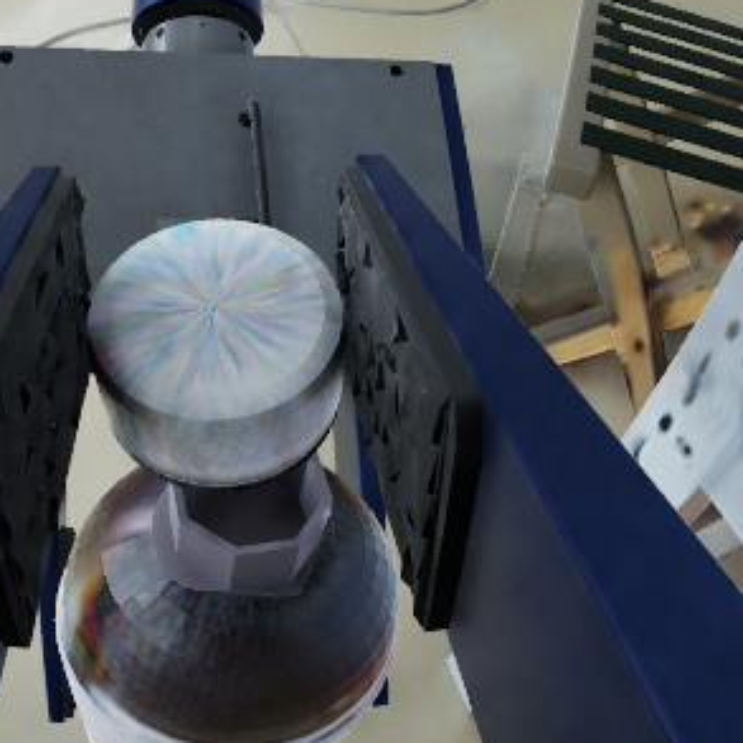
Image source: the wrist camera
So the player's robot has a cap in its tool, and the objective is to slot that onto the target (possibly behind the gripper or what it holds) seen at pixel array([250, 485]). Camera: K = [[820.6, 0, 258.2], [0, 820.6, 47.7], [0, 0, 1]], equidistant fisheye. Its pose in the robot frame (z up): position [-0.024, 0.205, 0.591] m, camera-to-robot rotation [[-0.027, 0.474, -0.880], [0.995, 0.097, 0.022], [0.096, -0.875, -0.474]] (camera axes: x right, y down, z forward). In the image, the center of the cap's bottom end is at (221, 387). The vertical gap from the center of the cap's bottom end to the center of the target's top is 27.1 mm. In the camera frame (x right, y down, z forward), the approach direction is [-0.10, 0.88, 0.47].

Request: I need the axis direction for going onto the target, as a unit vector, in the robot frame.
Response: [0.00, 0.00, -1.00]
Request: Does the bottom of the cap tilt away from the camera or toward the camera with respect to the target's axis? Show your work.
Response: Bottom at (221, 387)
10 mm back along its center line: (217, 346)
If it were straight, that would be at (226, 339)
The difference has a component of 6.8 px toward the camera
At about 5.86 px/mm, that's 6.8 / 5.86 = 1.2 mm
Its tail end leans asin(1.2 / 10) = 7° that way, so its bottom points away from the camera
Final answer: away
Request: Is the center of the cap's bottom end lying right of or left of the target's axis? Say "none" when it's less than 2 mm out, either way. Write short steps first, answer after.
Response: Bottom at (221, 387), target at (250, 485)
Gap along the axis ≈ 27.1 mm
Pushed straight on, it lands at (210, 487)
Its miss has a component of 39.4 px left
Scale that way ≈ 6.3 px/mm
Offset = 39.4 / 6.3 = 6.3 mm
Final answer: left
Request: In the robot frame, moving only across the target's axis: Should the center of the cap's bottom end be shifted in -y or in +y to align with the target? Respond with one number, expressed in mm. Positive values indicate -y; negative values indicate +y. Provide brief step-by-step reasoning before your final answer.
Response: Move right ≈ 6.3 mm, along [0.07, 1.00, 0.00]
Move away from the camera ≈ 1.5 mm, along [-1.00, 0.07, 0.00]
y: 6.3 × 1.0 + 1.5 × 0.07 = 6.4 mm
Final answer: -6.4
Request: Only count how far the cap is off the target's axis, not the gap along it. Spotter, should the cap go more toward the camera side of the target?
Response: No
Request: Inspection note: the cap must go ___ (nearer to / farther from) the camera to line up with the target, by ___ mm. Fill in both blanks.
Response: Farther from, 1.5 mm
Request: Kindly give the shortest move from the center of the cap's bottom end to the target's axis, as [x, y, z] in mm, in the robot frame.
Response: [-1.0, 6.3, 0.0]
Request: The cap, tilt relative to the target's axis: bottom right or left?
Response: right
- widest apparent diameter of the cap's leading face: 236 px
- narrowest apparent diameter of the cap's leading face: 194 px
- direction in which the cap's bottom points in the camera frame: [0.02, 0.82, 0.57]
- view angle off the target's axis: 31 degrees
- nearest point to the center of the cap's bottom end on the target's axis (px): (268, 385)
